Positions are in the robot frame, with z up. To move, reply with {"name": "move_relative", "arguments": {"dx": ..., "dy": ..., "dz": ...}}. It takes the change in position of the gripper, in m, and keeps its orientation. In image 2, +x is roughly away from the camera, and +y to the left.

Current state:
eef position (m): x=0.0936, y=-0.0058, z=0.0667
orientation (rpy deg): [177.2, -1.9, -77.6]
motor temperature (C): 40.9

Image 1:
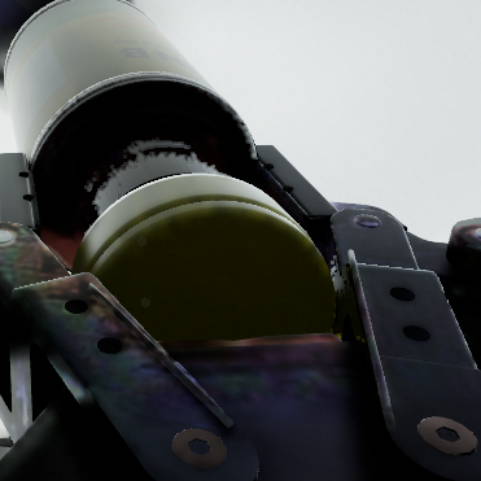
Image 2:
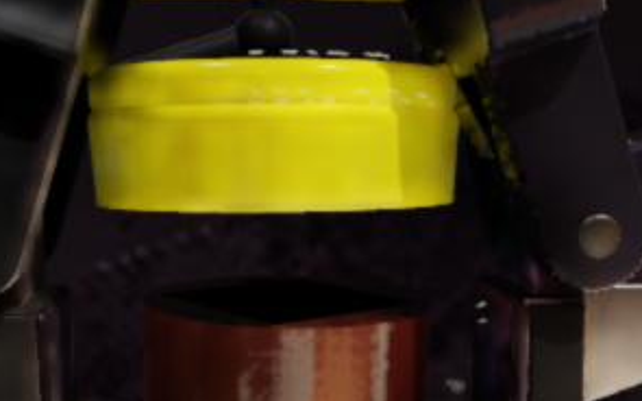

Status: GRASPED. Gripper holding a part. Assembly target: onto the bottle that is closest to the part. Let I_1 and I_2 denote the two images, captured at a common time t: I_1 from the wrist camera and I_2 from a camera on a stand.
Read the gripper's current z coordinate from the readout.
0.0667
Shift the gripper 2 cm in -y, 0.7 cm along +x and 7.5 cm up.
{"name": "move_relative", "arguments": {"dx": 0.0070, "dy": -0.0200, "dz": 0.0750}}
